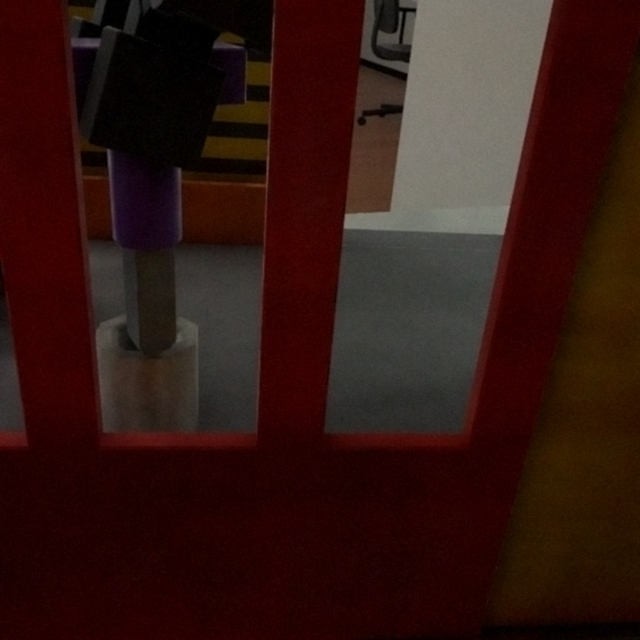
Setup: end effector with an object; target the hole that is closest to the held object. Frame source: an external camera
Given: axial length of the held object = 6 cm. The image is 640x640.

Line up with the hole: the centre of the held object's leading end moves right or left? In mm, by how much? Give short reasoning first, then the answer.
Lower end at [152, 347], hole at [146, 333]
Gap along the axis ≈ 1.8 mm
Pushed straight in, it lands at [152, 354]
Its miss has a component of 5.1 px right
Scale that way ≈ 4.73 px/mm
Offset = 5.1 / 4.73 = 1.1 mm
=> 1.1 mm left

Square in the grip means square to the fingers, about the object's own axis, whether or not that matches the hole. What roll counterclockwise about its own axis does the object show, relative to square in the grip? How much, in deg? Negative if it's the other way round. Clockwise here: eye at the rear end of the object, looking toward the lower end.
1

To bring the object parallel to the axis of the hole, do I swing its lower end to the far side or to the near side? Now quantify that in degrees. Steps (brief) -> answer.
Lower end at [152, 347]
30 mm back along its center line: [146, 210]
If it were straight, that would be at [147, 210]
The difference has a component of 0.2 px to the far side
At about 1.7 px/mm, that's 0.2 / 1.7 = 0.1 mm
Its rear end leans asin(0.1 / 30) = 0° that way
=> 0°

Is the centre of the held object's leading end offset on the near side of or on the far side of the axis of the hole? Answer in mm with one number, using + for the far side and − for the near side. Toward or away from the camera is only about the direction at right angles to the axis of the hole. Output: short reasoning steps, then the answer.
Lower end at [152, 347], hole at [146, 333]
Gap along the axis ≈ 1.8 mm
Pushed straight in, it lands at [152, 354]
Its miss has a component of 21.7 px to the near side
Scale that way ≈ 2.25 px/mm
Offset = 21.7 / 2.25 = 9.6 mm
=> -9.6

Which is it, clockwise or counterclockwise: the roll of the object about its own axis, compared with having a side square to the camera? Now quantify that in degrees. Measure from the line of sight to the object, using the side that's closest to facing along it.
20° counterclockwise

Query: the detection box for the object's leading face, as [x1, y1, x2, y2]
[131, 337, 174, 358]

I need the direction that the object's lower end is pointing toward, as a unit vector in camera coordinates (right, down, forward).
[-0.07, 0.89, 0.45]

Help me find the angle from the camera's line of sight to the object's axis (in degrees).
61

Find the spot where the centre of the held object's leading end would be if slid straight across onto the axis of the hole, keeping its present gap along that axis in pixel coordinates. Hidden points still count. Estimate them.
[146, 326]
